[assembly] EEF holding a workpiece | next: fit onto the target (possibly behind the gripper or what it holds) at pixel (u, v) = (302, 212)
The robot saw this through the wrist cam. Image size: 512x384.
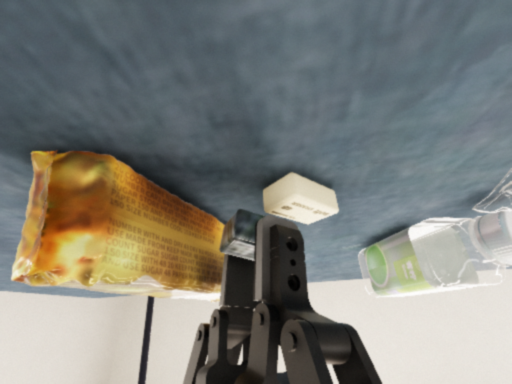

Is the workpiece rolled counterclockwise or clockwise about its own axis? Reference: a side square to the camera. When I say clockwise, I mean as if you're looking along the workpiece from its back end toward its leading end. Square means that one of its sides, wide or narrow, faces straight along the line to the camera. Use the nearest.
clockwise
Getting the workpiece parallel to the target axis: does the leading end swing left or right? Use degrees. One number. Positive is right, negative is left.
-8
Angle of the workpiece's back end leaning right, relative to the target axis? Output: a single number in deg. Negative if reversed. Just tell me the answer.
-8
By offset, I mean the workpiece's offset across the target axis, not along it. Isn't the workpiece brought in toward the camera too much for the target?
Yes
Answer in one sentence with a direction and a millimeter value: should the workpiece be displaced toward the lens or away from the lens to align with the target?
It should be displaced 7 mm away from the lens.
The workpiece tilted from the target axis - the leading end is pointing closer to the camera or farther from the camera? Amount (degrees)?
6° farther
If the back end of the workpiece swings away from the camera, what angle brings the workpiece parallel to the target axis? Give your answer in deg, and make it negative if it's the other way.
6
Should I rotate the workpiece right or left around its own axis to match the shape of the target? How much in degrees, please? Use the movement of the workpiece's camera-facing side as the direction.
15° right
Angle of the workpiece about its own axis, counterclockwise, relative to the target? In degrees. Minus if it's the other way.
15
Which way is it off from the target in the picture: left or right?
Left
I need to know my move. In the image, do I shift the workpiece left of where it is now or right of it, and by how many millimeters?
Right of it, 25 mm
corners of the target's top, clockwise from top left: [263, 212], [295, 196], [340, 212], [307, 225]
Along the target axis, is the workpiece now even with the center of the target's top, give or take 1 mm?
no
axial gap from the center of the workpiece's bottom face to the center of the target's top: 8 mm
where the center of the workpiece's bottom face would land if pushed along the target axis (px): [259, 211]
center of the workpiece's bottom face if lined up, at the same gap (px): [304, 226]
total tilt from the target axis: 10°
